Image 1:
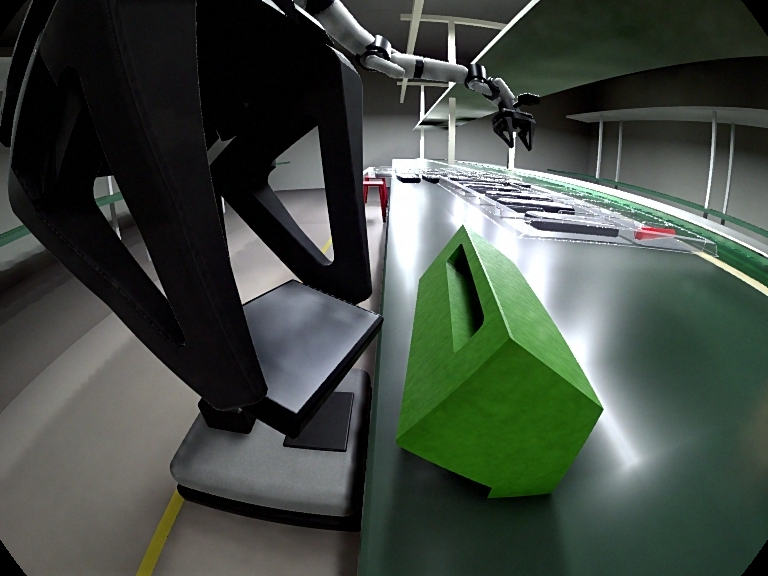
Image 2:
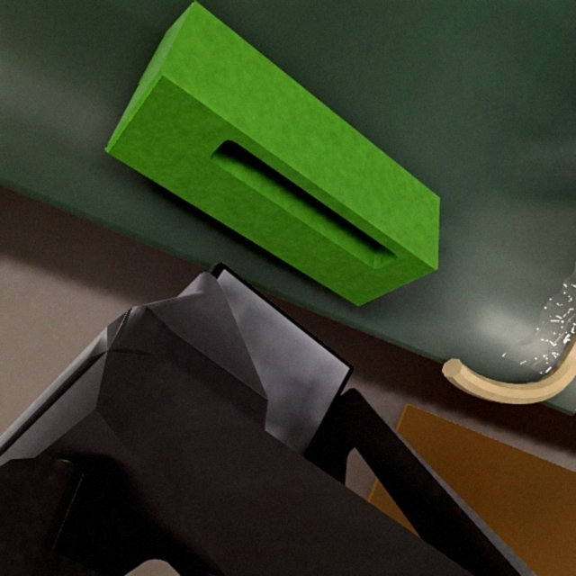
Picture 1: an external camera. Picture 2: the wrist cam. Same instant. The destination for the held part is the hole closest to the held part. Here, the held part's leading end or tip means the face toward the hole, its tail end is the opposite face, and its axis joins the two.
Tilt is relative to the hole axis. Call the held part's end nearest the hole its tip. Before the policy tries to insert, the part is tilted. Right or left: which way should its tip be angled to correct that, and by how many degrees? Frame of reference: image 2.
Left, 18 degrees
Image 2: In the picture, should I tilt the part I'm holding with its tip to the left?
Yes
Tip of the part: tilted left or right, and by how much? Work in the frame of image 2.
Right by 18°
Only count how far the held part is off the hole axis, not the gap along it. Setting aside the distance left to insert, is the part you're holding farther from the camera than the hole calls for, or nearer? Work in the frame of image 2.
Farther
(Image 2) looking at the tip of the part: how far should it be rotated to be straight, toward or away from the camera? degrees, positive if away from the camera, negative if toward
+11°
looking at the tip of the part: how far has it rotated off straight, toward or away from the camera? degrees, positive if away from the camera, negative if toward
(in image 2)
-11°
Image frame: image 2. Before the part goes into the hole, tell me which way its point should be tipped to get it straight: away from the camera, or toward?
Away
